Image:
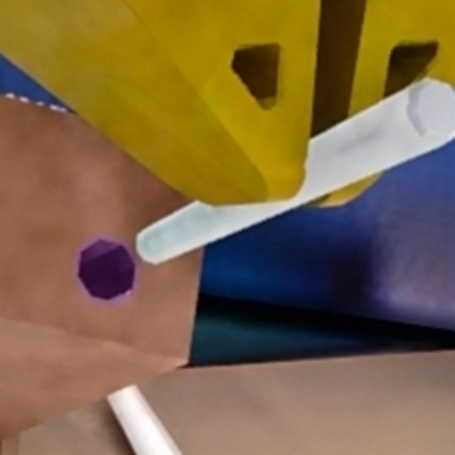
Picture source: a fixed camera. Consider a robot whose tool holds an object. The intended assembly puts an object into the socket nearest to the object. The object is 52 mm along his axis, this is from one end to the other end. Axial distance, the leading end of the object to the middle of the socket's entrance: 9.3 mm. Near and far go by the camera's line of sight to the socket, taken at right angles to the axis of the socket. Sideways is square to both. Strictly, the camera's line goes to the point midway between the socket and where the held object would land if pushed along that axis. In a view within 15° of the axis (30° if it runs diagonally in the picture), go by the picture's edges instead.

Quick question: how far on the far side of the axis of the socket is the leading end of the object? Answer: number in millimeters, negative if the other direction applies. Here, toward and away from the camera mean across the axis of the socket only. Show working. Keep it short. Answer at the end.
Leading end at [148, 247], socket at [106, 270]
Gap along the axis ≈ 9.3 mm
Pushed straight in, it lands at [109, 266]
Its miss has a component of 4.5 px away from the camera
Scale that way ≈ 9.18 px/mm
Offset = 4.5 / 9.18 = 0.5 mm
Answer: 0.5
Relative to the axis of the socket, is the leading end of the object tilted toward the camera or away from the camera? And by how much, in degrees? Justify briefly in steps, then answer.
Leading end at [148, 247]
50 mm back along its center line: [429, 113]
If it were straight, that would be at [384, 131]
The difference has a component of 49.7 px away from the camera
At about 10.18 px/mm, that's 49.7 / 10.18 = 4.9 mm
Its back end leans asin(4.9 / 50) = 6° that way, so its leading end points toward the camera
Answer: toward, 6 deg
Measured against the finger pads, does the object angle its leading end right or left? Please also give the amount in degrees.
0 deg
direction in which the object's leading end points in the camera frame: [-0.48, 0.19, 0.86]
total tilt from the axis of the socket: 6 deg
